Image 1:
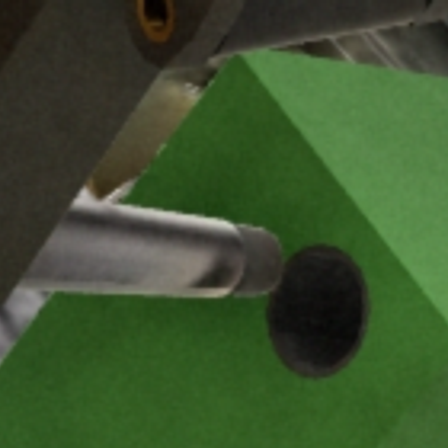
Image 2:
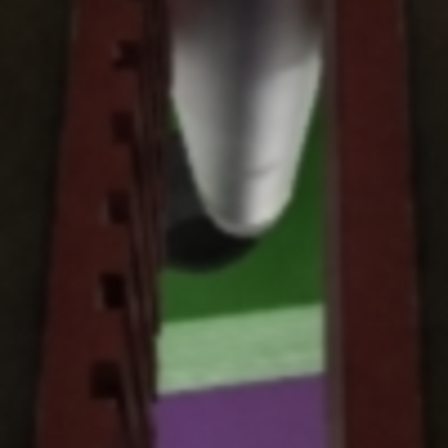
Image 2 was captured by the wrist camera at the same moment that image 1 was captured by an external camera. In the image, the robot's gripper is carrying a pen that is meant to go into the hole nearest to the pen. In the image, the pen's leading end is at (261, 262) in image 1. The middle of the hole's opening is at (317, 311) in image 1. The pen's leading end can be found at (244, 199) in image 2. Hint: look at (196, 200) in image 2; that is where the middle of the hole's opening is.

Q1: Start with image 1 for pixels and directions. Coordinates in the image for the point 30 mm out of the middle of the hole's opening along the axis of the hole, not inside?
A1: (136, 289)

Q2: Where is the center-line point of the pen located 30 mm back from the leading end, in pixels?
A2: (76, 245)

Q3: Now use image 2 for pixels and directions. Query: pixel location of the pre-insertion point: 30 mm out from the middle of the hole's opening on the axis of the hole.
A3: (188, 119)

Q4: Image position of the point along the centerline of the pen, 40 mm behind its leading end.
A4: (243, 64)

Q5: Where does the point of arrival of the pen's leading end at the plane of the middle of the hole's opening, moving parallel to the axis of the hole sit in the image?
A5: (243, 216)

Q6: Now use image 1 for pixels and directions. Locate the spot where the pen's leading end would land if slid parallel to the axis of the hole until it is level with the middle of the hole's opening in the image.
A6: (308, 268)

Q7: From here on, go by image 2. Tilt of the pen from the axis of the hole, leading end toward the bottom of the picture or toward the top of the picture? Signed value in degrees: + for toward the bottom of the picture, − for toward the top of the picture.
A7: 1

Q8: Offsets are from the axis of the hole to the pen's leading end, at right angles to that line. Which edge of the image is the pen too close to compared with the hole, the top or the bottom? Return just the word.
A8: bottom

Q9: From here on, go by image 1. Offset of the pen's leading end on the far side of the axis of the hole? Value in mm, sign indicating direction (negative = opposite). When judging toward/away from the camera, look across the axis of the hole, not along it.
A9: 2.2

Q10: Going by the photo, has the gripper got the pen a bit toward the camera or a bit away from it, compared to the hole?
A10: A bit away from the camera, 2.2 mm.
